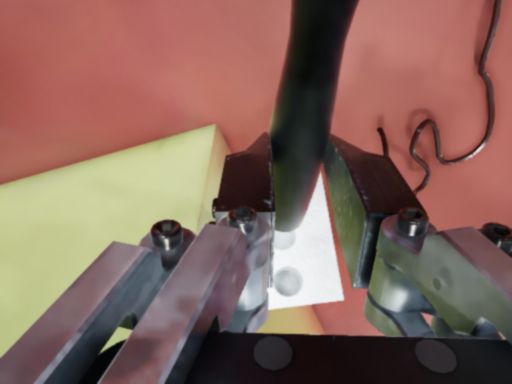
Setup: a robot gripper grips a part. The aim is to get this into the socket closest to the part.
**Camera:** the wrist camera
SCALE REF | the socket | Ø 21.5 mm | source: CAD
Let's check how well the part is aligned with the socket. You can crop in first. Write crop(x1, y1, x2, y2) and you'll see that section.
crop(190, 90, 400, 300)
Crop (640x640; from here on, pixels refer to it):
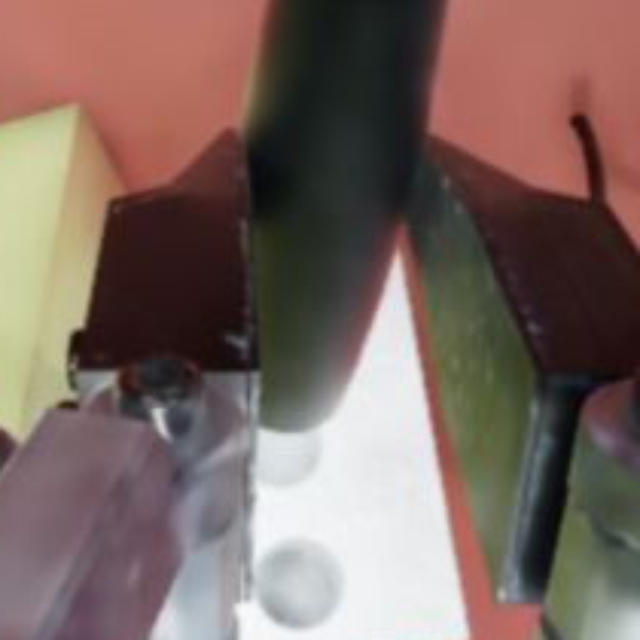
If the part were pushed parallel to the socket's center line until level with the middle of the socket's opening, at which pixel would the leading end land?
(274, 476)
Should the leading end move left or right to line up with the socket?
right
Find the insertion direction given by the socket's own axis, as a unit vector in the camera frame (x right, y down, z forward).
[0.04, 0.28, 0.96]
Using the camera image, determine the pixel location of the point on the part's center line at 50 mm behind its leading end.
(313, 222)
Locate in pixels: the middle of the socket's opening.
(279, 444)
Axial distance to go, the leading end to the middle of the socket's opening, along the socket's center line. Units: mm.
Unclear from nearly end-on: about 85 to 115 mm. A look from the side would settle it.
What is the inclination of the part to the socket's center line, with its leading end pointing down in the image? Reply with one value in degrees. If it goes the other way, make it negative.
+8
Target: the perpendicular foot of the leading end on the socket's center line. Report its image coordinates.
(293, 326)
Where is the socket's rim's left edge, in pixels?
(235, 444)
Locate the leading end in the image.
(286, 376)
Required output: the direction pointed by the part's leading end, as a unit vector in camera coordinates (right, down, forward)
[0.00, 0.41, 0.91]
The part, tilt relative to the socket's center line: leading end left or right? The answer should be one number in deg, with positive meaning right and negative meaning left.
-2
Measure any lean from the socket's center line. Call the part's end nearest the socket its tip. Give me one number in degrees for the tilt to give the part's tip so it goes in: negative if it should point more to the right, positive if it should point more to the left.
-2°
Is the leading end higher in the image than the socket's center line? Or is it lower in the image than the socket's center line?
lower
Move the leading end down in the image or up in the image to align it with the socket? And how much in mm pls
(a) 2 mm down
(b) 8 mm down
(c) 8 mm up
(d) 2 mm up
c
